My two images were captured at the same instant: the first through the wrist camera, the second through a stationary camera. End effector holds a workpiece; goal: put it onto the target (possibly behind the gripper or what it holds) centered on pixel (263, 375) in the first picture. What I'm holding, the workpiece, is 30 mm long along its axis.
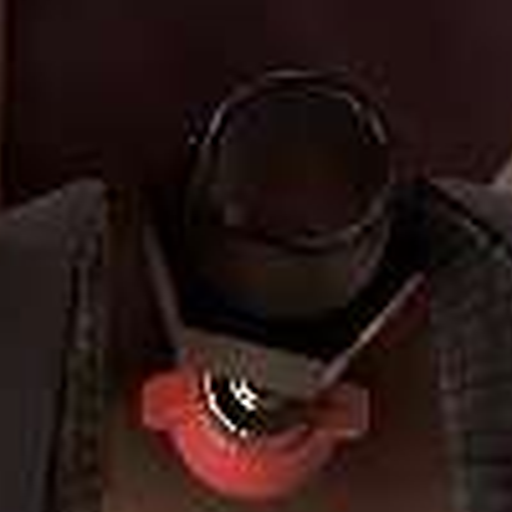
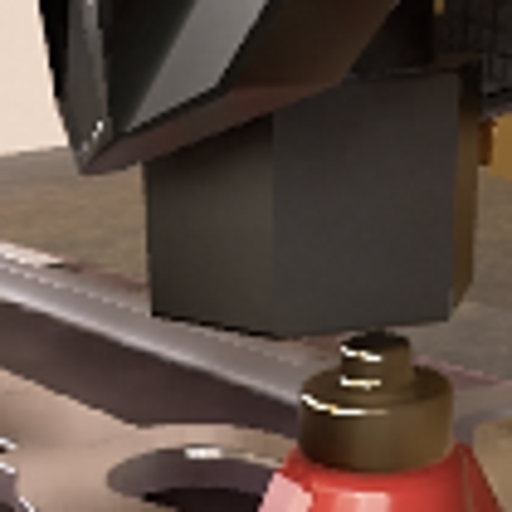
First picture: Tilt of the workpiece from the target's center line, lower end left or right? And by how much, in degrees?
1.2° left
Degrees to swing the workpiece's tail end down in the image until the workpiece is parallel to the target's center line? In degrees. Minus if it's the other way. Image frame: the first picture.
1.5
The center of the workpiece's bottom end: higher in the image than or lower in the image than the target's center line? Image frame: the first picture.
higher
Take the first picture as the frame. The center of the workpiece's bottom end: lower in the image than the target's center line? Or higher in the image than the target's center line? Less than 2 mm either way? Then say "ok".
higher
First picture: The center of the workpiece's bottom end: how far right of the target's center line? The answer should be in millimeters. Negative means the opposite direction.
1.0
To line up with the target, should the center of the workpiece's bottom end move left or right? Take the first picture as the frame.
left
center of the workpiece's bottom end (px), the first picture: [268, 275]
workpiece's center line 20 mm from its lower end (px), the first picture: [288, 205]
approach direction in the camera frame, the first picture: [0.06, 0.39, 0.92]
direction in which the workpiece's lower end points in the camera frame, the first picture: [0.04, 0.42, 0.91]
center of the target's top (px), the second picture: [376, 339]
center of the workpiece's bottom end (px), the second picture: [314, 302]
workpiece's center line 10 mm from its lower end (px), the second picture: [314, 158]
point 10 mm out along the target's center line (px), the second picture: [378, 187]
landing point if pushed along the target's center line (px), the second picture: [314, 310]
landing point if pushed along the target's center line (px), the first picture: [268, 277]
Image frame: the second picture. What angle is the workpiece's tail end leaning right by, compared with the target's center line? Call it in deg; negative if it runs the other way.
0.2
